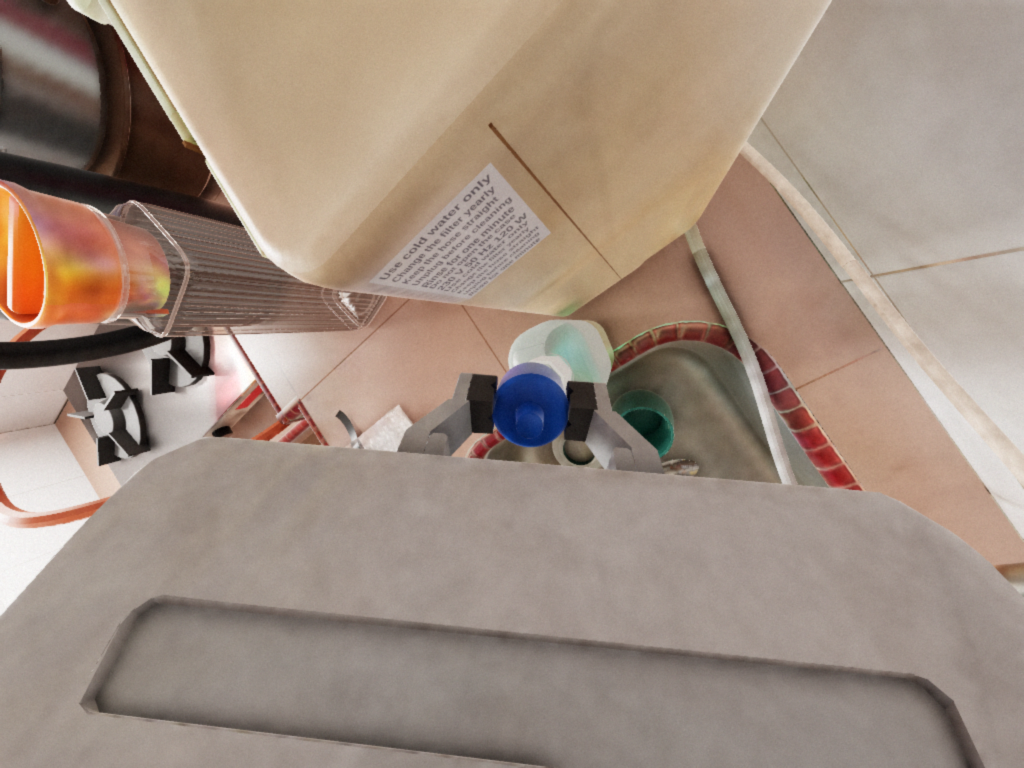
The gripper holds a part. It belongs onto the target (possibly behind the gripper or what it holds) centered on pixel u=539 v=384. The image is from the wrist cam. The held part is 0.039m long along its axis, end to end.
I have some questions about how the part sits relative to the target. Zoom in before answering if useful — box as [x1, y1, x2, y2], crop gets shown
[420, 320, 570, 470]
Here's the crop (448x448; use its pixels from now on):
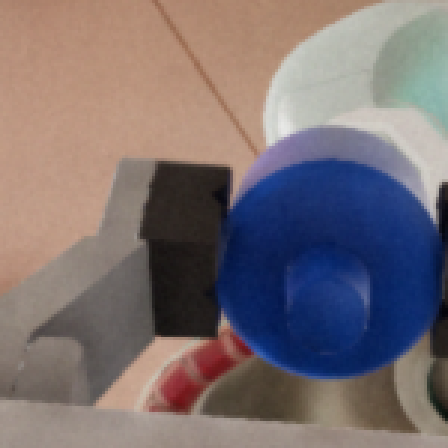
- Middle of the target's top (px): (357, 193)
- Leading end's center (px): (331, 221)
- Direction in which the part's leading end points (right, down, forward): [0.07, -0.25, 0.97]
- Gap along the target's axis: 7.0 mm
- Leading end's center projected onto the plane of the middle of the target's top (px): (343, 212)
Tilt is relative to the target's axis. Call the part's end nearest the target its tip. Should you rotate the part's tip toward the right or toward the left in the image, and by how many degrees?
Toward the right, 15°
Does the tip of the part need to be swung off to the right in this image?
Yes.
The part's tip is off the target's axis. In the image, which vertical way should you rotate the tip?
Down
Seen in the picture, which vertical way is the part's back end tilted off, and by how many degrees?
Down, 4°
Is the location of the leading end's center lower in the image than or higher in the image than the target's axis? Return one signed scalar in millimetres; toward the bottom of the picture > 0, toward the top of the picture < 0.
3.1
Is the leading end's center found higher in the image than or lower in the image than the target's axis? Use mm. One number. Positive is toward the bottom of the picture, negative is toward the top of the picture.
3.1
